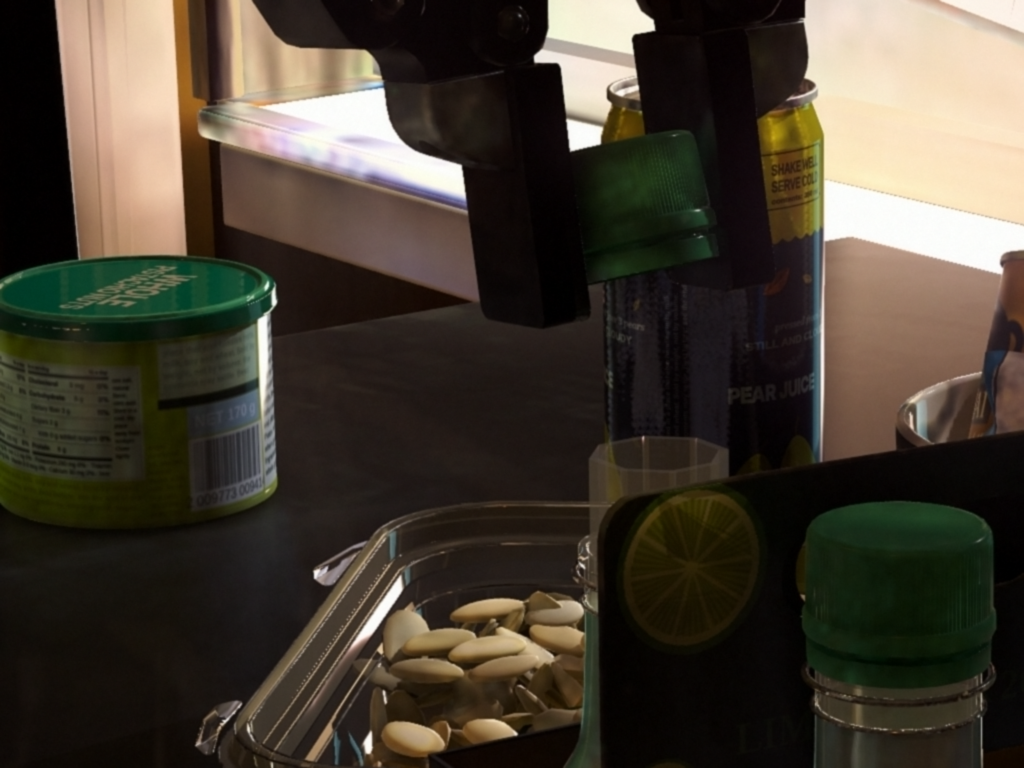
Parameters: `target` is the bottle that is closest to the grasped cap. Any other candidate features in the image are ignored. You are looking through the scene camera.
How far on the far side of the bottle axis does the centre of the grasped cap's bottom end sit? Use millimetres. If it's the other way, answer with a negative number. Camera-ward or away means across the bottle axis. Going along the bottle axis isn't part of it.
2.4
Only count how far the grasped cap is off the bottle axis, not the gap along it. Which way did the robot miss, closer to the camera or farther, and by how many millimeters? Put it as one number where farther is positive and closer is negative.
+2.4 mm
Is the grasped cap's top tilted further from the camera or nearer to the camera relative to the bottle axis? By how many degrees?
14° further
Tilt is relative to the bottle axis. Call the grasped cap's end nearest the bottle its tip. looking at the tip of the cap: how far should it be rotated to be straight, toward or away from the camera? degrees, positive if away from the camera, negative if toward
+14°
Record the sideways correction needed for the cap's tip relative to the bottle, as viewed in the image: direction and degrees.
Left, 11°
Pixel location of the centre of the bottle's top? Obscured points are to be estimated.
(659, 454)
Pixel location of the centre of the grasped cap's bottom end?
(636, 274)
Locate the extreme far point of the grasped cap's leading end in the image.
(640, 274)
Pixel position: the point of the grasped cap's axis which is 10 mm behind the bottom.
(621, 207)
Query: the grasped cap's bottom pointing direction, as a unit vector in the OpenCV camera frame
[0.21, 0.98, 0.01]
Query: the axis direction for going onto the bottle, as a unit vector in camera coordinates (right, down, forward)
[0.02, 0.97, 0.25]
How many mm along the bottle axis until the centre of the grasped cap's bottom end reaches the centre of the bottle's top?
26.5 mm
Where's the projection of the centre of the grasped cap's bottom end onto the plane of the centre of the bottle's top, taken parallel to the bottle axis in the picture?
(638, 449)
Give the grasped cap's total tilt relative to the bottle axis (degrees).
18
